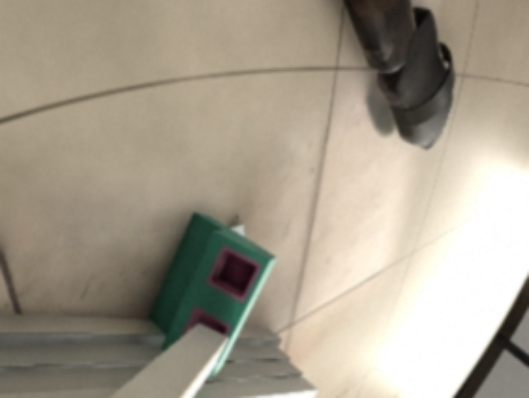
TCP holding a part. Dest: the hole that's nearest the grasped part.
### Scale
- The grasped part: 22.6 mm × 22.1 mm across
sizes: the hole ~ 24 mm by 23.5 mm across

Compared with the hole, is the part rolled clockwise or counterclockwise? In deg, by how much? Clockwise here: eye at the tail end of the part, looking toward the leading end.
2 degrees counterclockwise
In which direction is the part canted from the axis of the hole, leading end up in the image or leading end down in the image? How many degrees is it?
2 degrees down
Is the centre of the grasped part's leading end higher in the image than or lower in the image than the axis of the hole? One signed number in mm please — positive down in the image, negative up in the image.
4.3
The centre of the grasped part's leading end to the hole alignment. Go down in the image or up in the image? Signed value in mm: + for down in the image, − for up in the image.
-4.3
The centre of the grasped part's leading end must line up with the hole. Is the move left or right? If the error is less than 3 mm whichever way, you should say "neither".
left
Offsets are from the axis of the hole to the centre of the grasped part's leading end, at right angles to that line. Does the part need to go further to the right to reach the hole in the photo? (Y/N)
N
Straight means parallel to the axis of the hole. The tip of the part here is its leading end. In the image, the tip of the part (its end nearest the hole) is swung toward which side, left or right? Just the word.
left
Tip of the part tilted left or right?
Left
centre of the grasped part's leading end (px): [206, 344]
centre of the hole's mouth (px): [205, 333]
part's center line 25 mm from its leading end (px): [198, 353]
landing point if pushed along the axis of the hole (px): [212, 340]
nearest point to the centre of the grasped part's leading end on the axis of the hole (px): [199, 337]
